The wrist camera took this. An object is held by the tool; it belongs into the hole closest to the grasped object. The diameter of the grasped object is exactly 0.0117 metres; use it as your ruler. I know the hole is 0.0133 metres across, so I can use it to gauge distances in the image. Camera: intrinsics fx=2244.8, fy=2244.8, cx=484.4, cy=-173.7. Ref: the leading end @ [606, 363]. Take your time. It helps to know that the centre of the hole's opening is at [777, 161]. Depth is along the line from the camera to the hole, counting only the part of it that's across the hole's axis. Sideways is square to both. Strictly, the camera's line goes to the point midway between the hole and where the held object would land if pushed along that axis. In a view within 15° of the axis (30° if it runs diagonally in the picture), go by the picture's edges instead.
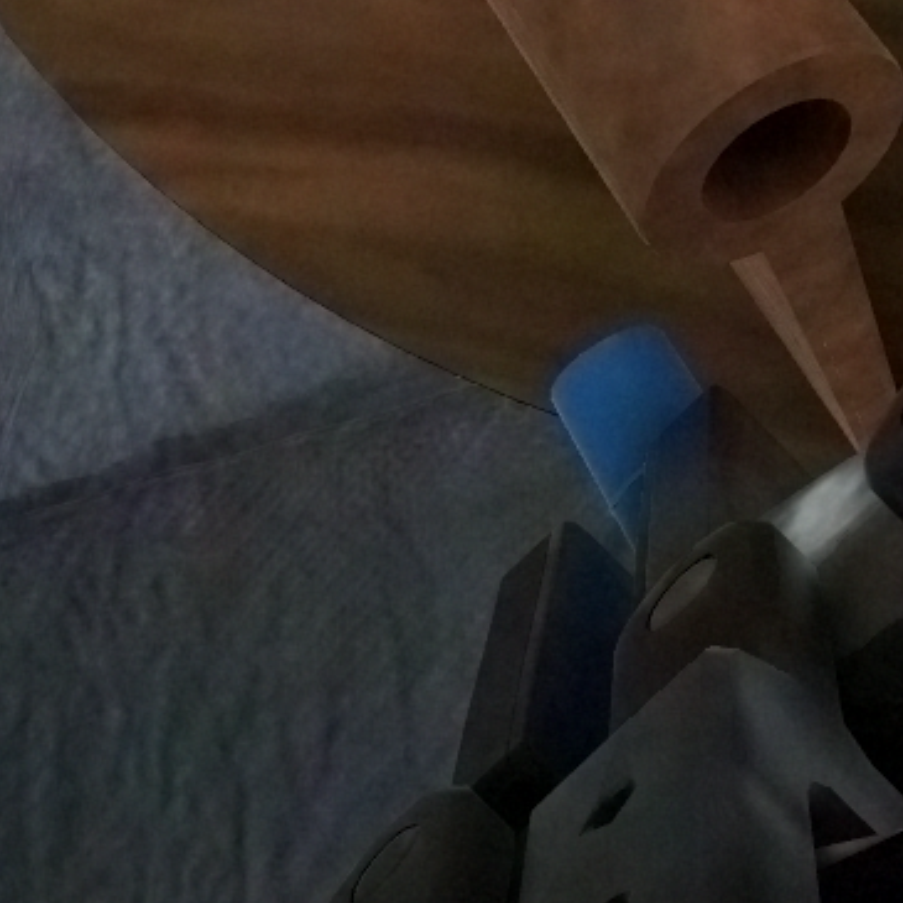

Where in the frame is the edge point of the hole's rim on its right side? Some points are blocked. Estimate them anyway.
[849, 112]

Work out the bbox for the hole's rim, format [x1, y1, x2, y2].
[701, 99, 851, 221]

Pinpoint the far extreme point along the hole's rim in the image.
[797, 198]

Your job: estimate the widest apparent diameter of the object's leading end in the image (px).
132 px

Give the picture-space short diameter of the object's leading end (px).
47 px

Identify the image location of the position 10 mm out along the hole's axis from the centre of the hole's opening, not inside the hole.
[847, 259]

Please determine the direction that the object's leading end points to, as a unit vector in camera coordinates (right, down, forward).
[-0.47, -0.69, 0.55]

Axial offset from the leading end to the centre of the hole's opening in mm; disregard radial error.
2.0 mm

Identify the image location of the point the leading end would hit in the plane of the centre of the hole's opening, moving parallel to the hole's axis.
[594, 344]

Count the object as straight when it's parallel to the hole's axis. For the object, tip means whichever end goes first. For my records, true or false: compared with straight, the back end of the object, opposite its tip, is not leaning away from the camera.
False

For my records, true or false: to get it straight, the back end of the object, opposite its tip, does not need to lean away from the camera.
True

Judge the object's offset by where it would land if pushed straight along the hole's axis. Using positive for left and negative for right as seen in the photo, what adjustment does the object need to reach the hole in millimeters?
-19.7 mm

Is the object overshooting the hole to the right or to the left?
left

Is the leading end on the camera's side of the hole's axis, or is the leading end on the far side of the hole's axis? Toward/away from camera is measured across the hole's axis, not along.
far side

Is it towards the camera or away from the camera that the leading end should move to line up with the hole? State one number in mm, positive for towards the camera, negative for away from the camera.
8.1
